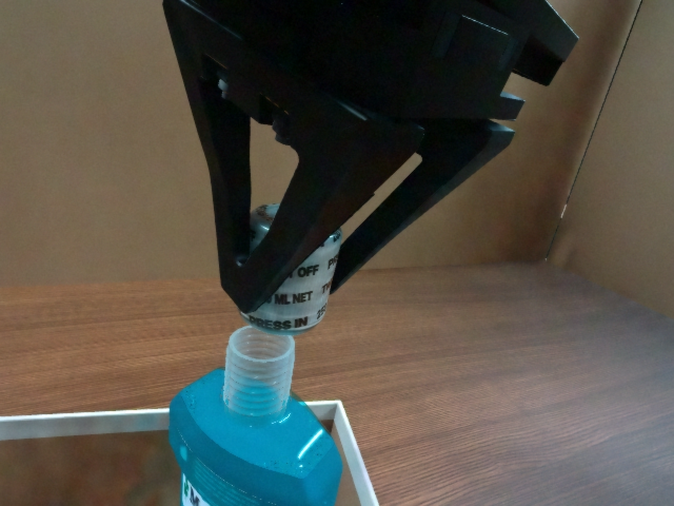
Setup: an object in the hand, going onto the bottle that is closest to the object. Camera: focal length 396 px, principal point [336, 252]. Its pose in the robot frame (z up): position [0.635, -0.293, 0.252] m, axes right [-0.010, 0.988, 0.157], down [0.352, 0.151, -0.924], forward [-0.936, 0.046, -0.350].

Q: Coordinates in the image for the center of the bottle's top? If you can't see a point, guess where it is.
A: [262, 341]
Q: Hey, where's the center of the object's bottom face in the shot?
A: [279, 311]
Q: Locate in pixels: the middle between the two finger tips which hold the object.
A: [282, 285]
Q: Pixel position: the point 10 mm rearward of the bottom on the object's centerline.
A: [283, 287]
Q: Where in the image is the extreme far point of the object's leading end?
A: [281, 289]
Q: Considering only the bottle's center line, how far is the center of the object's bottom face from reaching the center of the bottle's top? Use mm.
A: 10.5 mm
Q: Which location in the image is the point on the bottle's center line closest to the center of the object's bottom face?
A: [265, 316]
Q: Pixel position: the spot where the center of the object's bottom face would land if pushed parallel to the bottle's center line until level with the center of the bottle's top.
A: [276, 335]
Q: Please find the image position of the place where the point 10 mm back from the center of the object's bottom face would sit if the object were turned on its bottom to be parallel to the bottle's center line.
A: [282, 286]
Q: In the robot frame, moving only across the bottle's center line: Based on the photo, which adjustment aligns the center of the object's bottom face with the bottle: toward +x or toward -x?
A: +x
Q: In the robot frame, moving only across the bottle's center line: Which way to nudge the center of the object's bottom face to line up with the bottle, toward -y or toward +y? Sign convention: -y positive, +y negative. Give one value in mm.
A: 4.1
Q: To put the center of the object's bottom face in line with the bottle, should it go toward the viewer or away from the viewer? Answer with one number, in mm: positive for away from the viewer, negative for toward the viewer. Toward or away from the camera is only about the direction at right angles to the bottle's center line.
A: -4.6
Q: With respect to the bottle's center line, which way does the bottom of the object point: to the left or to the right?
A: Left
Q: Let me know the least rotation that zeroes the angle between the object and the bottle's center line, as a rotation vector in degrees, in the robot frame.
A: [4, -3, 0]
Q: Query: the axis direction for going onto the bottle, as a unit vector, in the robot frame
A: [0.00, 0.00, -1.00]
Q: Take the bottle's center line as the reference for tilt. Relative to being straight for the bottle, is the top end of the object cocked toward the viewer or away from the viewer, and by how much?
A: Toward the viewer, 3°
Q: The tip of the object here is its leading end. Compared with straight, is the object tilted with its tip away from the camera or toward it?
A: It's tilted with its tip away from the camera.
